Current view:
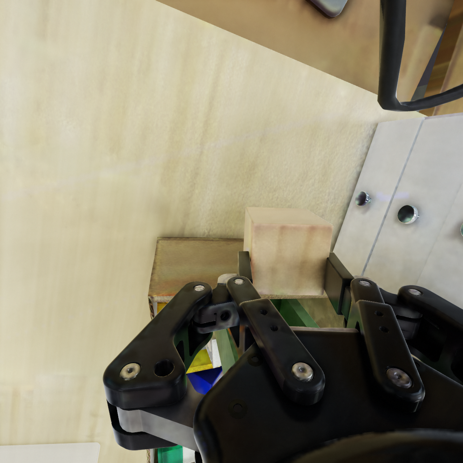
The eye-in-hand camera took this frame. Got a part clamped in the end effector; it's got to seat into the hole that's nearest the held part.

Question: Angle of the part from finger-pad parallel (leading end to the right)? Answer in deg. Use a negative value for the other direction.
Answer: -2

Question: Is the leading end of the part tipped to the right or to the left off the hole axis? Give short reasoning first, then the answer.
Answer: Leading end at (278,277)
30 mm back along its center line: (281,237)
If it were straight, that would be at (284,237)
The difference has a component of 2.5 px to the left
At about 1.48 px/mm, that's 2.5 / 1.48 = 1.7 mm
Its tail end leans asin(1.7 / 30) = 3° that way, so its leading end points to the right
Answer: right

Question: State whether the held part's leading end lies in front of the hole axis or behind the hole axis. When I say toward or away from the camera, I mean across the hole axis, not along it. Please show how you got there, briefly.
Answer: Leading end at (278,277), hole at (266,312)
Gap along the axis ≈ 33.5 mm
Pushed straight in, it lands at (271,316)
Its miss has a component of 3.3 px toward the viewer
Scale that way ≈ 0.74 px/mm
Offset = 3.3 / 0.74 = 4.5 mm
Answer: in front

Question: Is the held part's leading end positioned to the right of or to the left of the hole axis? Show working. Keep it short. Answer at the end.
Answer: Leading end at (278,277), hole at (266,312)
Gap along the axis ≈ 33.5 mm
Pushed straight in, it lands at (271,316)
Its miss has a component of 6.2 px to the right
Scale that way ≈ 1.32 px/mm
Offset = 6.2 / 1.32 = 4.7 mm
Answer: right

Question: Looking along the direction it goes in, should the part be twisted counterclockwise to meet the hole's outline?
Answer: Yes.
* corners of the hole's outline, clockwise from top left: (229,295), (282,293), (311,333), (244,337)
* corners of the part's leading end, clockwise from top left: (242,262), (300,263), (323,295), (248,294)
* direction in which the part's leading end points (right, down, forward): [-0.03, 0.96, 0.27]
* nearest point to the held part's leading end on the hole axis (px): (272,273)
